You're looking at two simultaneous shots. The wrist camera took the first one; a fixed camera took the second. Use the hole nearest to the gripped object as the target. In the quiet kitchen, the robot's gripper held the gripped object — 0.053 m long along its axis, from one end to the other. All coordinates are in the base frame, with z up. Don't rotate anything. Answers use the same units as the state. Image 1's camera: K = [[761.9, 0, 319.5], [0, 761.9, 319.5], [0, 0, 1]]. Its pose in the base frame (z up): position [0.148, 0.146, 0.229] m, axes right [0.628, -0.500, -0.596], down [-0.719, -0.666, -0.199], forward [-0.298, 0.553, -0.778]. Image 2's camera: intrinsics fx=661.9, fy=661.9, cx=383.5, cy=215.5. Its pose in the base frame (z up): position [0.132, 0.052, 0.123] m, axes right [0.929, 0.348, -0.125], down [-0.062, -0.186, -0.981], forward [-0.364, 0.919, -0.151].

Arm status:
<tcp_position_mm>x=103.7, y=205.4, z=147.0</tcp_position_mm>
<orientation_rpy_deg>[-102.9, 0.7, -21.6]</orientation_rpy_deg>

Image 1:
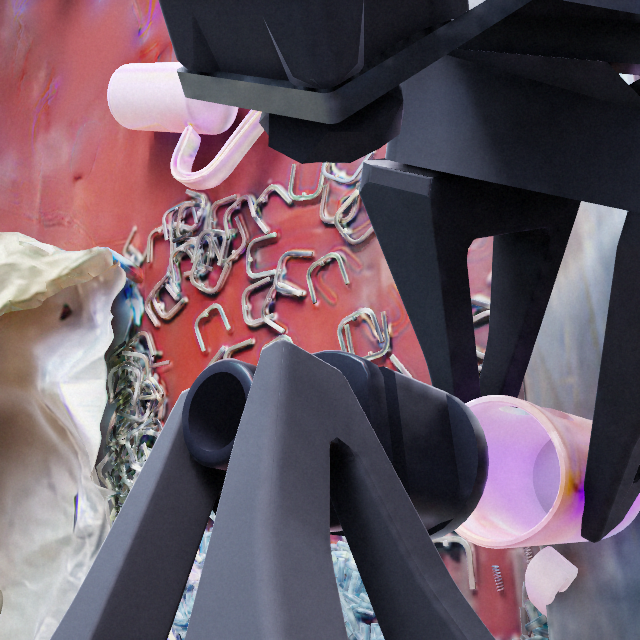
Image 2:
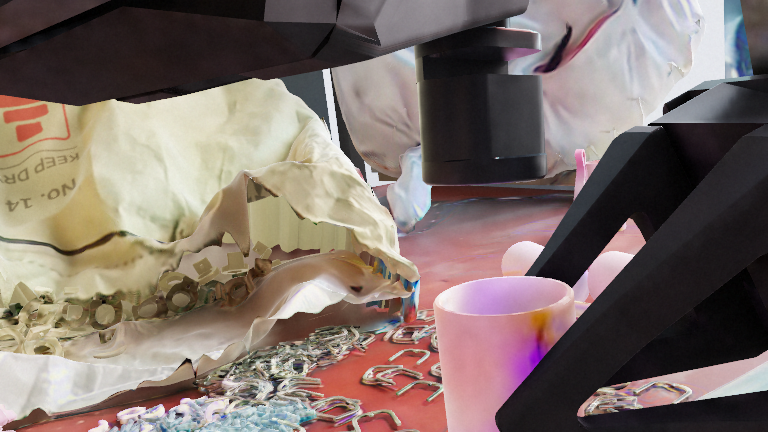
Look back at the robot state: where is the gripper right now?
x=103.7, y=205.4, z=147.0
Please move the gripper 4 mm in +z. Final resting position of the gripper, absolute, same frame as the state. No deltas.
x=103.7, y=205.4, z=151.0
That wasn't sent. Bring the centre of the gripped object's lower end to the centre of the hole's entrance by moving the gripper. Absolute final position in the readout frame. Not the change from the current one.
x=105.4, y=203.9, z=121.3
